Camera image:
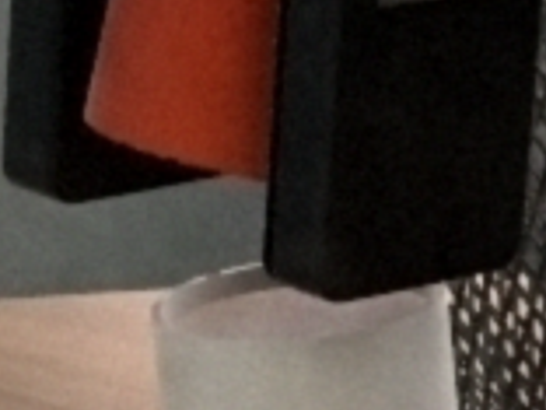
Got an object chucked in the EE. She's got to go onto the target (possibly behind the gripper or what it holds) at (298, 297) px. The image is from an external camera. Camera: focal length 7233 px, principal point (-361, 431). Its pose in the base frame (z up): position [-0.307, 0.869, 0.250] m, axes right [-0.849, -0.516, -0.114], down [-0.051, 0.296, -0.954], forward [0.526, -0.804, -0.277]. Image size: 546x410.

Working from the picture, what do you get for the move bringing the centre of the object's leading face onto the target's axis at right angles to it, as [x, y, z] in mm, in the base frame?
[-2.9, 0.0, 0.0]
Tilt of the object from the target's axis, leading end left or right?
left
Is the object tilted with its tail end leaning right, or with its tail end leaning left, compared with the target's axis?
right
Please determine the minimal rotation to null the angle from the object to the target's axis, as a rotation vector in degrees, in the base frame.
[-13, 13, 0]
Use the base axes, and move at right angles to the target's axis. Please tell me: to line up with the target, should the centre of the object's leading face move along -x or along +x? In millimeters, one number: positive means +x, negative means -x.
-2.9
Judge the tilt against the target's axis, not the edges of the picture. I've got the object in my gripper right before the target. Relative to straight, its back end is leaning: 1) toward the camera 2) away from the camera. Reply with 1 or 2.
2
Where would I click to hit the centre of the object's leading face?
(251, 154)
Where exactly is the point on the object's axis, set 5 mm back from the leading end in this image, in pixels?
(265, 92)
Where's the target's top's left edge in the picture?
(149, 311)
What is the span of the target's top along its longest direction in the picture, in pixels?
296 px
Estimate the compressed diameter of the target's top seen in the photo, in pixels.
80 px
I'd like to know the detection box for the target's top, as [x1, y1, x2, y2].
[151, 256, 446, 340]
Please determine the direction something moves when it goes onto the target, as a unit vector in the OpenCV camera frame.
[0.11, 0.95, 0.28]
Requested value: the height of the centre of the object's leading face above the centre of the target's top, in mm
11.4 mm
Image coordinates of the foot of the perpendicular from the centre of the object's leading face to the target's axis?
(285, 155)
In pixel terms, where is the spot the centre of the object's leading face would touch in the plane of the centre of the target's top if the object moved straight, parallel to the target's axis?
(265, 296)
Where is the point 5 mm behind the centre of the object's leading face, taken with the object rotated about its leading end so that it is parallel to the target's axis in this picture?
(245, 92)
